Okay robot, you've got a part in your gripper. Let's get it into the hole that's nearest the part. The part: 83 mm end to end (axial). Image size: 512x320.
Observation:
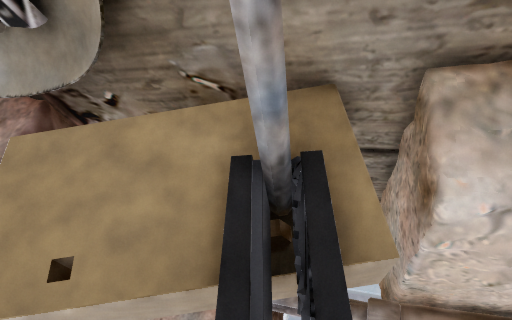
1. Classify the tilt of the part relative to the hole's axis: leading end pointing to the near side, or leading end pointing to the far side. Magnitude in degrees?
0.9° to the near side
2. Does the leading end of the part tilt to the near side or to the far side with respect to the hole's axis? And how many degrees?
0.9° to the near side
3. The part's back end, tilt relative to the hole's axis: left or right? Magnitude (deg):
0.8° left
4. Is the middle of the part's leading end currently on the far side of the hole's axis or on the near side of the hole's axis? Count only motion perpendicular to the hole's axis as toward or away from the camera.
far side
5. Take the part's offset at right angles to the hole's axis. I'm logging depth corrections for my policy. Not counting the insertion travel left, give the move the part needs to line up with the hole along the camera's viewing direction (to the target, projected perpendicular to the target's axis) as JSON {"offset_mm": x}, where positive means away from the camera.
{"offset_mm": -9}
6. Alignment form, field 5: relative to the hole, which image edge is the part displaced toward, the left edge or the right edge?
Right edge
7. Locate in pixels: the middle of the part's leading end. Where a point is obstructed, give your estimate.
[281, 206]
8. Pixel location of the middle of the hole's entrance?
[275, 235]
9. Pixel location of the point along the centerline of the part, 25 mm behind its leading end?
[276, 168]
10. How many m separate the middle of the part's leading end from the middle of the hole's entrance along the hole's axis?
0.005 m
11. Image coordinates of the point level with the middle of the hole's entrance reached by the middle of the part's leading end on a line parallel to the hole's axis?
[281, 211]
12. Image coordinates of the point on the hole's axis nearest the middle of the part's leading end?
[274, 230]
